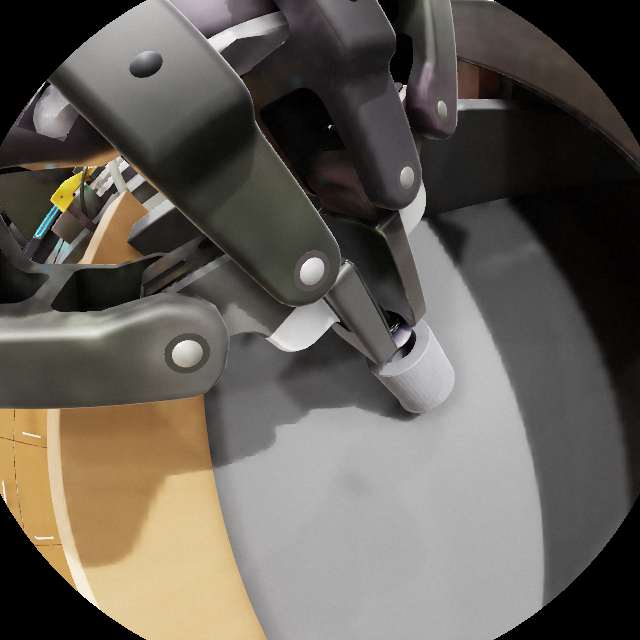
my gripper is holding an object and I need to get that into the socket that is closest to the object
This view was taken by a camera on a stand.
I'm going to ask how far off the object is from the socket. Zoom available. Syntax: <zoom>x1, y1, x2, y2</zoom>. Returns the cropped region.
<zoom>340, 290, 440, 390</zoom>
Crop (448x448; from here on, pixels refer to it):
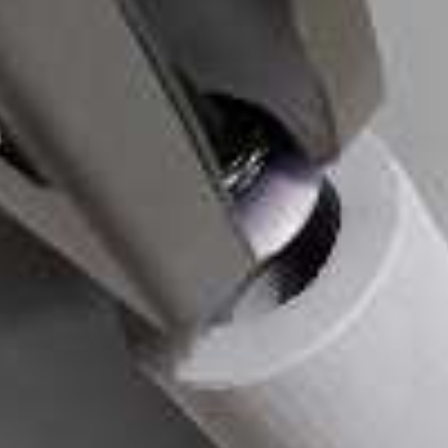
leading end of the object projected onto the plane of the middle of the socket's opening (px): [274, 234]

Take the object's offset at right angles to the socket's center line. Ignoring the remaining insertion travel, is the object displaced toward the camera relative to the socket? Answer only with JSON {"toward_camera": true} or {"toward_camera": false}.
{"toward_camera": true}
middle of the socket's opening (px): [251, 241]
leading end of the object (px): [258, 213]
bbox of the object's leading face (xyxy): [190, 147, 330, 283]

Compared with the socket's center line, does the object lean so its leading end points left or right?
right
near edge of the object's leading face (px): [291, 255]

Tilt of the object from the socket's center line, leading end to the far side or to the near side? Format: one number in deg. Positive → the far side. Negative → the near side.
-4.0

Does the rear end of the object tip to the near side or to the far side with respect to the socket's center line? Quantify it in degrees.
4.0 degrees to the far side
